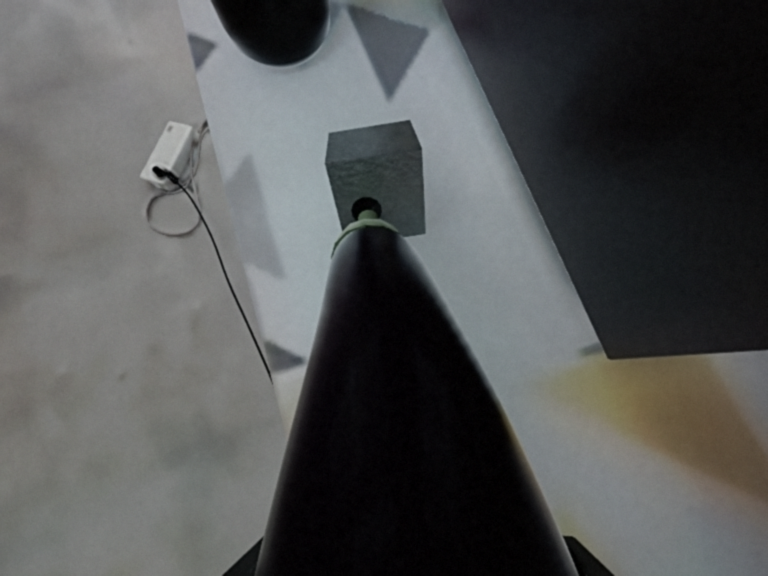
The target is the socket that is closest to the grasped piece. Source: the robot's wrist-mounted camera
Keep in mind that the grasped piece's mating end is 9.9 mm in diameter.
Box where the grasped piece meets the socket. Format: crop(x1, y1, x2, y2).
crop(310, 190, 410, 290)
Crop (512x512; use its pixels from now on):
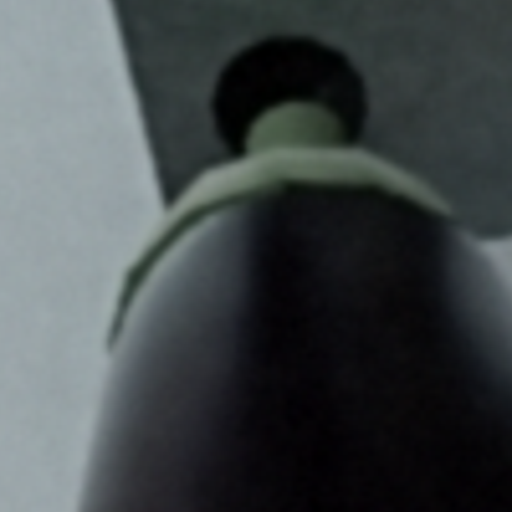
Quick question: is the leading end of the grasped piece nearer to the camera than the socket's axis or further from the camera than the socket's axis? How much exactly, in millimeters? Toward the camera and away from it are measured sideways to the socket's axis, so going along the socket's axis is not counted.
Further, 3 mm
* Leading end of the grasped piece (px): (298, 147)
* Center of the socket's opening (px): (290, 107)
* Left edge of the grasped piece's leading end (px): (246, 151)
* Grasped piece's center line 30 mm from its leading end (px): (312, 395)
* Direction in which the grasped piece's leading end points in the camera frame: [-0.06, -0.70, 0.71]
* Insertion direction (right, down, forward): [-0.08, -0.69, 0.72]
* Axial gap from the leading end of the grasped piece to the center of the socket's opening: 1 mm
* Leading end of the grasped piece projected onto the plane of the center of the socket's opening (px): (297, 138)
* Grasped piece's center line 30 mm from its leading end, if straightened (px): (316, 387)
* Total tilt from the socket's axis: 1 deg
